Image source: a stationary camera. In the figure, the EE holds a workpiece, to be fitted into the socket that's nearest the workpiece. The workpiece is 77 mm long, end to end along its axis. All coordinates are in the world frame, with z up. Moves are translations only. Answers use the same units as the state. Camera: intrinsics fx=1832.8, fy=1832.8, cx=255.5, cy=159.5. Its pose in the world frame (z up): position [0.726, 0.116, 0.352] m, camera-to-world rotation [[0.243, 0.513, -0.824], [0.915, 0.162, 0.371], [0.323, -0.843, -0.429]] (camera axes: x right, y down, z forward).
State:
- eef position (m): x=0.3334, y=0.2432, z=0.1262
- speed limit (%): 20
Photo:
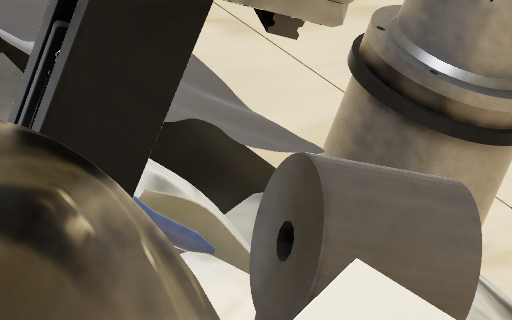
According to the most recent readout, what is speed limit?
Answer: 20%

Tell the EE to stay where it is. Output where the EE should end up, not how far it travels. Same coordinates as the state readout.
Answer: x=0.3334, y=0.2432, z=0.1262
